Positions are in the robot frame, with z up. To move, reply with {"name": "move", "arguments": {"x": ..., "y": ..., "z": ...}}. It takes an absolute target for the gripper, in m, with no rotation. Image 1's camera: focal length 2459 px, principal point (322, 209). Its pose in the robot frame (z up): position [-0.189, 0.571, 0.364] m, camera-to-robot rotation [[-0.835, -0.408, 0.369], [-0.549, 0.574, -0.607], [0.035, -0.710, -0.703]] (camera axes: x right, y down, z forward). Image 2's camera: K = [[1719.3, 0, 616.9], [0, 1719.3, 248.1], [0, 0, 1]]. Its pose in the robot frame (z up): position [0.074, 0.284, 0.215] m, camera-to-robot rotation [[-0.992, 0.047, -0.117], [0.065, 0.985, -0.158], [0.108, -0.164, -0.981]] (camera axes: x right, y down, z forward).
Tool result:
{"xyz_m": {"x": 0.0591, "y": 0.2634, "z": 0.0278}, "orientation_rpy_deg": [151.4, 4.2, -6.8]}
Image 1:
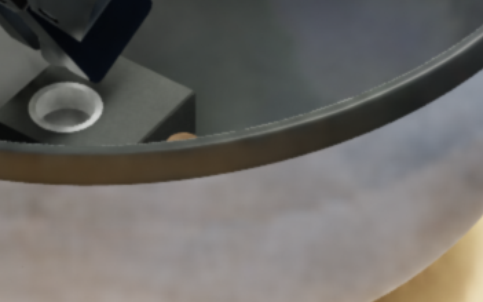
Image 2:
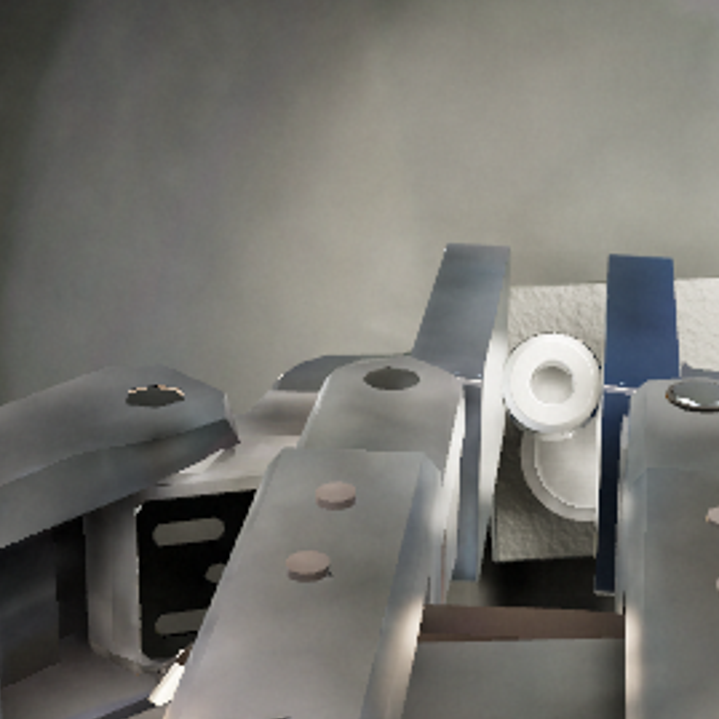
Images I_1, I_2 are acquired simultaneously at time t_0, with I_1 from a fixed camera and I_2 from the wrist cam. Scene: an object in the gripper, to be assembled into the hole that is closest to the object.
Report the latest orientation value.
[151.4, 4.2, -6.8]

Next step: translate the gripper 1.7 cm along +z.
{"name": "move", "arguments": {"x": 0.0591, "y": 0.2634, "z": 0.0448}}
